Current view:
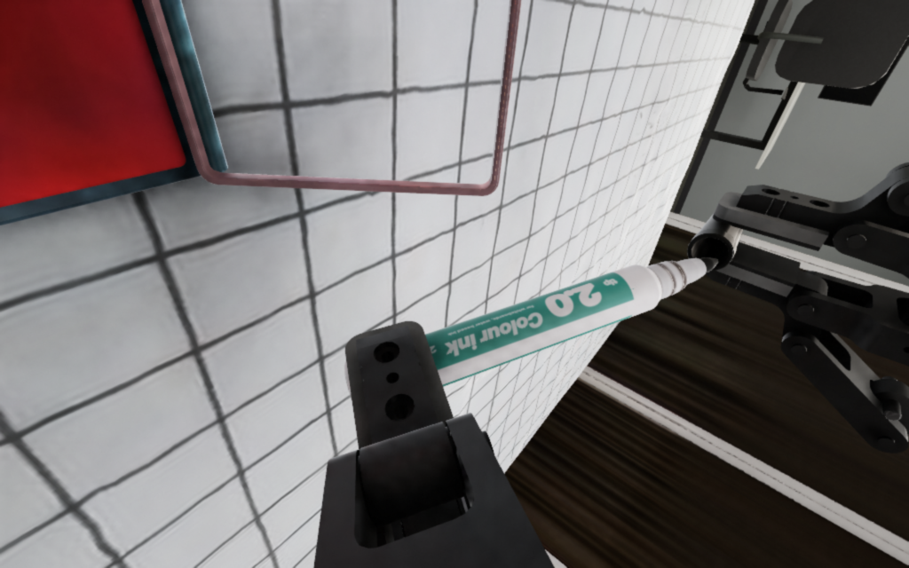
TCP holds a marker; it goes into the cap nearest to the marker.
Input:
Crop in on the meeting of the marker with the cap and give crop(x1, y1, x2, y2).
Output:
crop(620, 180, 780, 340)
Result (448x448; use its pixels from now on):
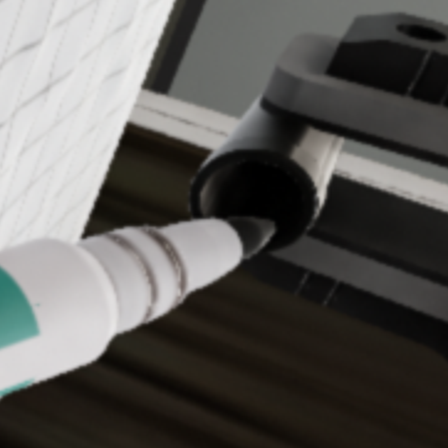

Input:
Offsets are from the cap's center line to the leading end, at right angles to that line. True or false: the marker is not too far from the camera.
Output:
True

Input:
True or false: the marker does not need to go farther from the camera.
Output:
False

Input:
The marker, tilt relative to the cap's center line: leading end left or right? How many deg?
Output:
right, 30.1°

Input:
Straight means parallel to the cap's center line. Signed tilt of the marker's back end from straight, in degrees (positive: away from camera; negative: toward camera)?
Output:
+12.8°

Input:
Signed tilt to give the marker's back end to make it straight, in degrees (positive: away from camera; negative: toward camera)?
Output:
-12.8°
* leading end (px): (271, 226)
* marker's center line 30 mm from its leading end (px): (71, 296)
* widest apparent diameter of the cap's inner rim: 104 px
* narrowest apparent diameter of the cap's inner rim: 83 px
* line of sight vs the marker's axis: 46.7°
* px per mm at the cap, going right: 7.9
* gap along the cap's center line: 19 mm
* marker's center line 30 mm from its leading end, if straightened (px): (212, 334)
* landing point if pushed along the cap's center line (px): (301, 170)
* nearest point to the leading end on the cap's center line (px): (217, 260)
